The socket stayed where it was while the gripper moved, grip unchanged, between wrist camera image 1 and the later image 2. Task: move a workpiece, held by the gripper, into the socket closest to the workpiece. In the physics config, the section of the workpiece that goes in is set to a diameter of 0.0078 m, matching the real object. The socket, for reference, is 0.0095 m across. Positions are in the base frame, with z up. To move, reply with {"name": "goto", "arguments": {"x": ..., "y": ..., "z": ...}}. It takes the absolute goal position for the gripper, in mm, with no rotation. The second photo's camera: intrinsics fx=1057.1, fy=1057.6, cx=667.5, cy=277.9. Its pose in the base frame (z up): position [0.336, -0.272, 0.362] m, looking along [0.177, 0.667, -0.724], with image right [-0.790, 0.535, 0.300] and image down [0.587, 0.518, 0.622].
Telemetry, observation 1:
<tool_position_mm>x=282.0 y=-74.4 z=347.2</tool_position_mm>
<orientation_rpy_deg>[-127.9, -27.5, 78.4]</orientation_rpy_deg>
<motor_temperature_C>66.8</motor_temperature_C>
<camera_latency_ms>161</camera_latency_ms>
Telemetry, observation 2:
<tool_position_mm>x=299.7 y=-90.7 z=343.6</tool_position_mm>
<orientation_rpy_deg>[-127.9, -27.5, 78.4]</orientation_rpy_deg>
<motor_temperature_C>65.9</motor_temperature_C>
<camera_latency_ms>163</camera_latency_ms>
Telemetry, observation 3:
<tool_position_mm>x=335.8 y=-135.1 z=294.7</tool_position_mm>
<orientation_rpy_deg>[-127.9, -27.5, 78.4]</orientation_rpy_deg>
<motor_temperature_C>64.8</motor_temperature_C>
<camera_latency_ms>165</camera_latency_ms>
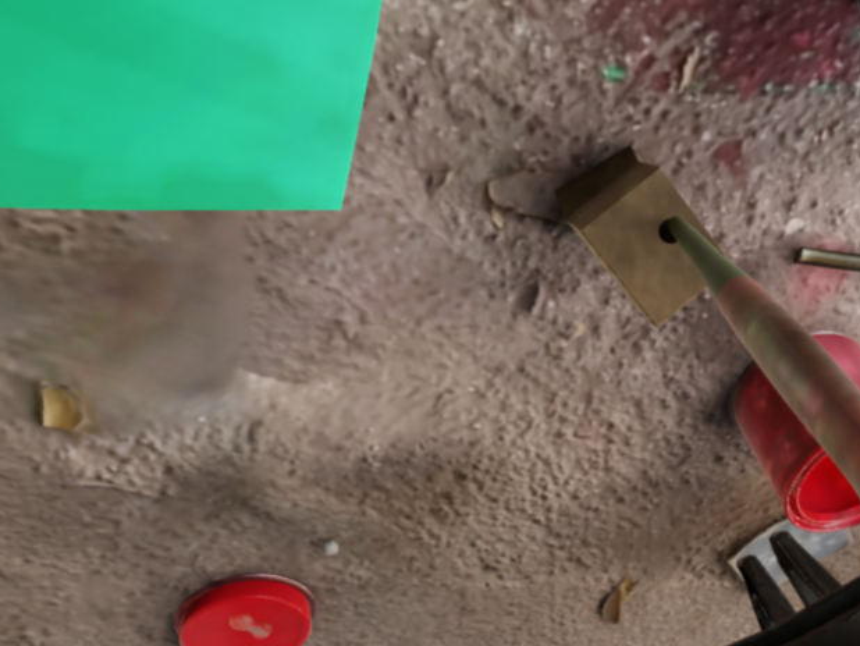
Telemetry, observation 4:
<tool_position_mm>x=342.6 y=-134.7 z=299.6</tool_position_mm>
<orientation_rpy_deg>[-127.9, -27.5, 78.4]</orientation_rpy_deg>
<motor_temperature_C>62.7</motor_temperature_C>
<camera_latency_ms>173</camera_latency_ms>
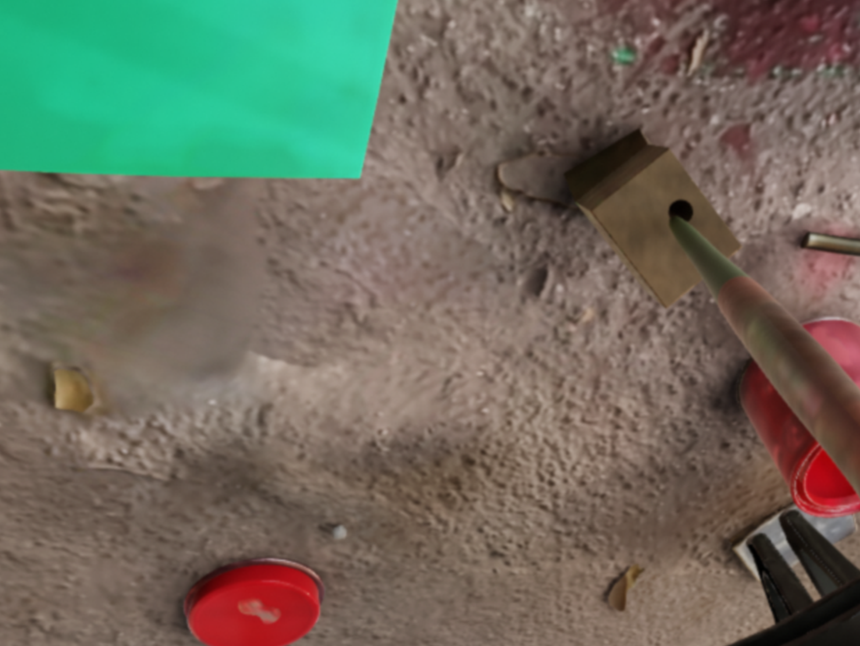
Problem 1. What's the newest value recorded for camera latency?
173 ms
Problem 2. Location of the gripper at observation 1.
x=282.0 y=-74.4 z=347.2
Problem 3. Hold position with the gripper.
{"name": "goto", "arguments": {"x": 342.6, "y": -134.7, "z": 299.6}}
